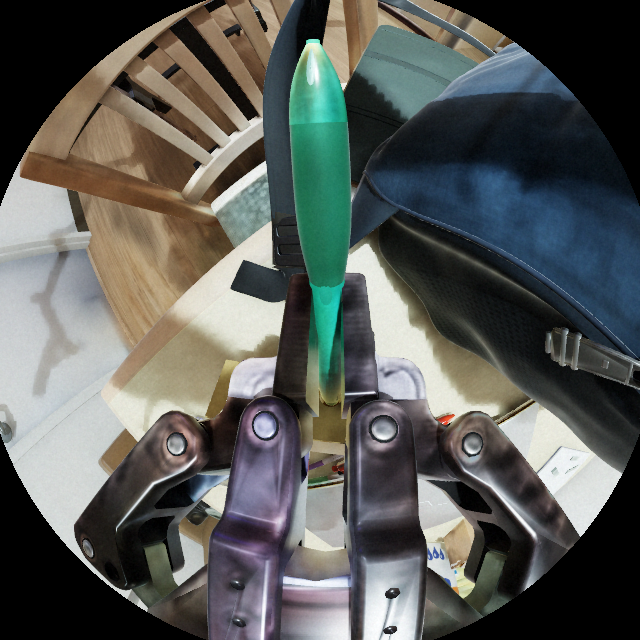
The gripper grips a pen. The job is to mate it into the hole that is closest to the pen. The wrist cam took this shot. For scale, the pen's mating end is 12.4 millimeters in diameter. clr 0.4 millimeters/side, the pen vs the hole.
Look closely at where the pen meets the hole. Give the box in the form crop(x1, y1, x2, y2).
crop(260, 350, 360, 450)
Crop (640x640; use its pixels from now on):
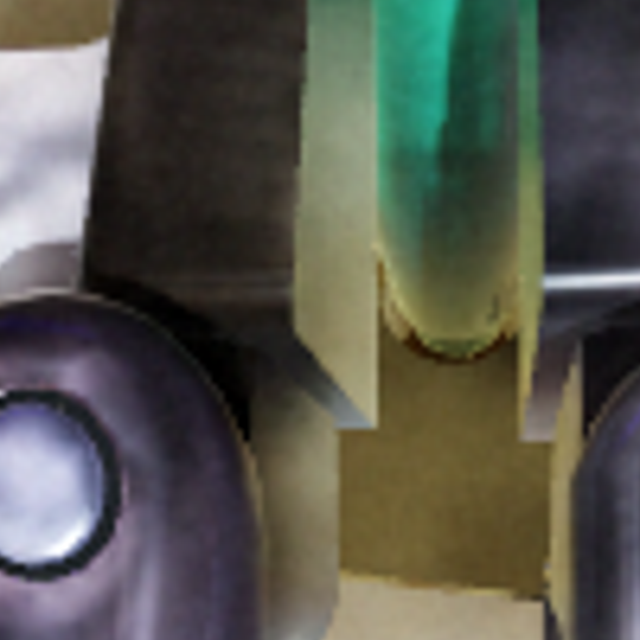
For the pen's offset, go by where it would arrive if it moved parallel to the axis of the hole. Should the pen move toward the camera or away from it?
away
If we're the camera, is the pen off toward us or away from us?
toward us
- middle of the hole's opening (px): (454, 296)
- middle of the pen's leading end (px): (457, 318)
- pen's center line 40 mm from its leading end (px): (449, 96)
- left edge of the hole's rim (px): (381, 297)
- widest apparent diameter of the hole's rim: 145 px
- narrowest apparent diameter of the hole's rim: 131 px
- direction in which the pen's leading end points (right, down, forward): [0.05, 0.66, 0.75]
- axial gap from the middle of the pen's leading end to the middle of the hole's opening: 3.7 mm
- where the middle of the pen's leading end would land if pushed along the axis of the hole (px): (457, 333)
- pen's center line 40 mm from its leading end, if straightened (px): (452, 97)
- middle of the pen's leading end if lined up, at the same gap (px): (454, 281)
